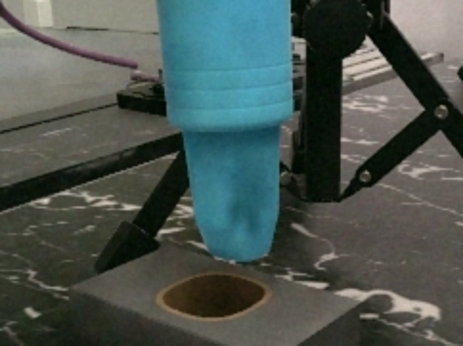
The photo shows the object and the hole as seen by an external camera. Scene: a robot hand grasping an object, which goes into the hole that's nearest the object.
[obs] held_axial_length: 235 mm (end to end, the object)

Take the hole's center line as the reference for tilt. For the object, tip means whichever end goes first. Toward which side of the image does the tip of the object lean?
Right
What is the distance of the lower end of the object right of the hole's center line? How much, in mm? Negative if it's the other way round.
7.3
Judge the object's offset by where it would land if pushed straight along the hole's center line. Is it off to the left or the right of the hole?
right
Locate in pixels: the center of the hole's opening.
(214, 294)
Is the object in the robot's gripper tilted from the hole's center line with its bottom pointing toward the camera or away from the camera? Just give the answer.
Toward
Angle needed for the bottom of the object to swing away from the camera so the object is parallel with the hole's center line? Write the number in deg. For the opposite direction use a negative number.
3
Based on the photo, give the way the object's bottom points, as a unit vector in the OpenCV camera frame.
[0.04, 0.93, 0.37]
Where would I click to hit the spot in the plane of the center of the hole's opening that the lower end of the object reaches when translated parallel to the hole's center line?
(240, 291)
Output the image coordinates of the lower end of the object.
(239, 252)
